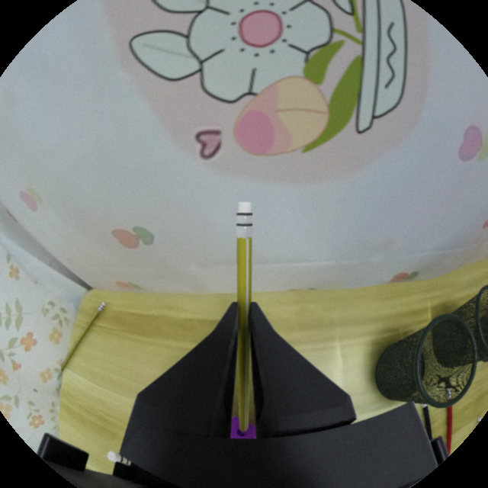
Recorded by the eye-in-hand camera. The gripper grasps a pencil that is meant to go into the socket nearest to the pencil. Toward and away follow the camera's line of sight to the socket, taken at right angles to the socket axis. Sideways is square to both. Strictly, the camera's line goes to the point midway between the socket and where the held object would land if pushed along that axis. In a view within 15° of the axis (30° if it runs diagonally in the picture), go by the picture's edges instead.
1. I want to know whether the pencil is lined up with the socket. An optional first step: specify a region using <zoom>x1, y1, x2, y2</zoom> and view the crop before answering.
<zoom>210, 380, 310, 480</zoom>
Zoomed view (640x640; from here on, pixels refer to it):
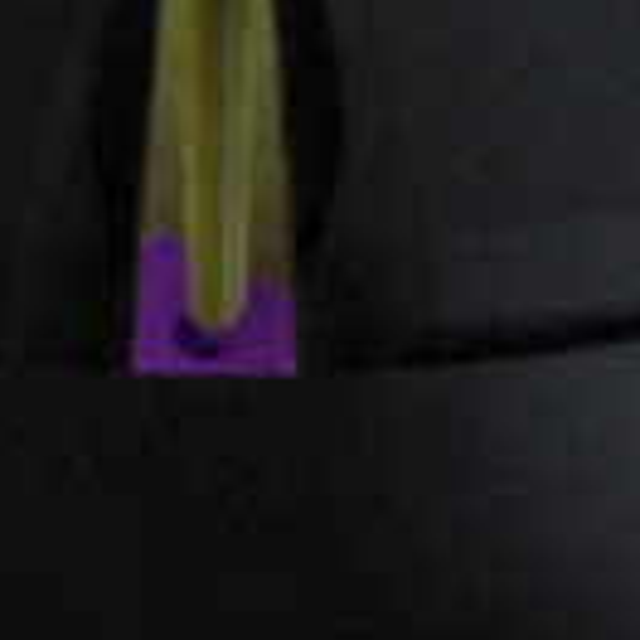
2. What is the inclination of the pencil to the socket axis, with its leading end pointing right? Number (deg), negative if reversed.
-12
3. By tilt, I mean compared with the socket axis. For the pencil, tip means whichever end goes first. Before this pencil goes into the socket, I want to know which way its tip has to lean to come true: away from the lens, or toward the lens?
Away from the lens
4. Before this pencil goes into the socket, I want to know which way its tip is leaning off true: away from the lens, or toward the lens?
Toward the lens
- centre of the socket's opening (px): (203, 333)
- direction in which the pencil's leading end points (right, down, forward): [0.00, 0.99, 0.15]
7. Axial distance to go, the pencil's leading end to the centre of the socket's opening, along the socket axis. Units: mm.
Unclear at this size: about 4 to 27 mm. A closer look would settle it.
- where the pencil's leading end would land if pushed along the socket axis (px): (227, 330)
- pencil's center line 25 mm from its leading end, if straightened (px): (193, 263)
